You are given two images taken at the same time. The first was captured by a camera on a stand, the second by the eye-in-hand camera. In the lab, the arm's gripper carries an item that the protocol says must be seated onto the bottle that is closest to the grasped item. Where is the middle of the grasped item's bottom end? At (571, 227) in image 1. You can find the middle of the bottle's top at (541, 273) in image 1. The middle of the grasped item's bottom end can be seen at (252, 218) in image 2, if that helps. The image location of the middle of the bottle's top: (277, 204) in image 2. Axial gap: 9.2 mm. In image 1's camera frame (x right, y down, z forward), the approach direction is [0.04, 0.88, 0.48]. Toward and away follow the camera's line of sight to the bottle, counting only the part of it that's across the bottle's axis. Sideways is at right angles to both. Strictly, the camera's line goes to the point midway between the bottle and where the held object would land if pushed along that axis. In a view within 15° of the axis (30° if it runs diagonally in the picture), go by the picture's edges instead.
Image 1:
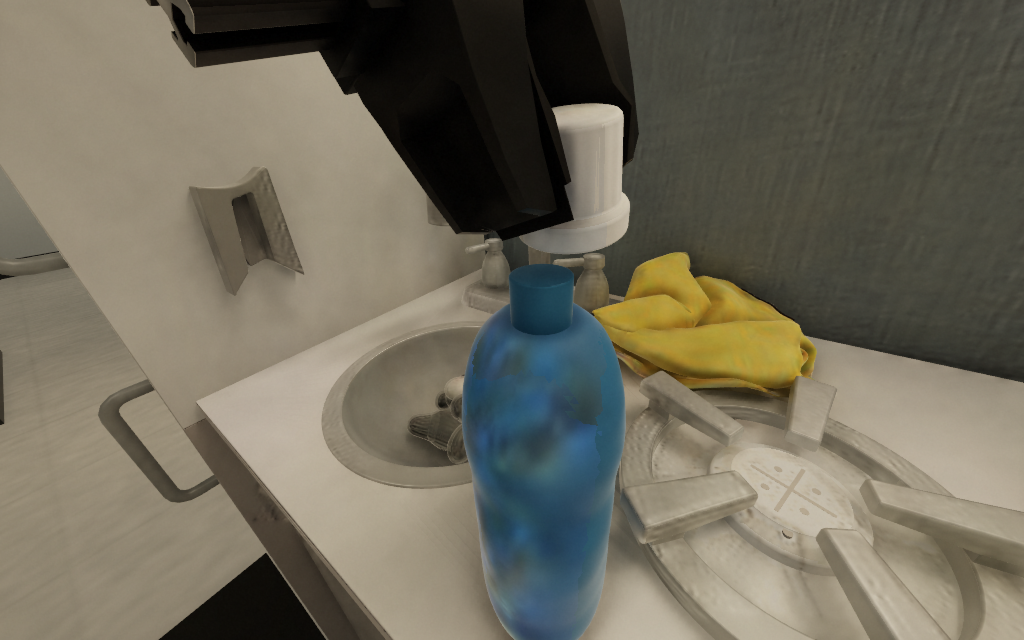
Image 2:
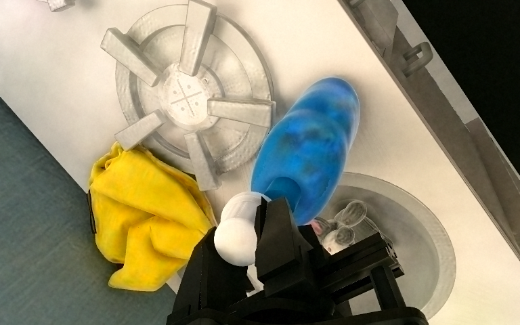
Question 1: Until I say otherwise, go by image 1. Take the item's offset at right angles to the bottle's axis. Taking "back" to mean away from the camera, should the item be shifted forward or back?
forward
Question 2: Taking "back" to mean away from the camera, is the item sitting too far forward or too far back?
too far back
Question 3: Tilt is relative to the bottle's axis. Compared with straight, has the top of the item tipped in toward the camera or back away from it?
It has tipped 12.7 degrees in toward the camera.
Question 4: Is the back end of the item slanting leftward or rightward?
It slants leftward.
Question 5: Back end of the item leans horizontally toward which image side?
Left
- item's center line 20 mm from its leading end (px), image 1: (569, 134)
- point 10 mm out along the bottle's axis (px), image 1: (540, 231)
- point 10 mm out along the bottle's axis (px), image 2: (270, 216)
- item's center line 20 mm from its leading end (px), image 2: (241, 239)
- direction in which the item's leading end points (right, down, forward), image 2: [0.20, -0.25, 0.95]
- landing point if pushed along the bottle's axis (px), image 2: (259, 207)
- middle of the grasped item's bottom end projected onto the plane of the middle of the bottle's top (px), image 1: (569, 264)
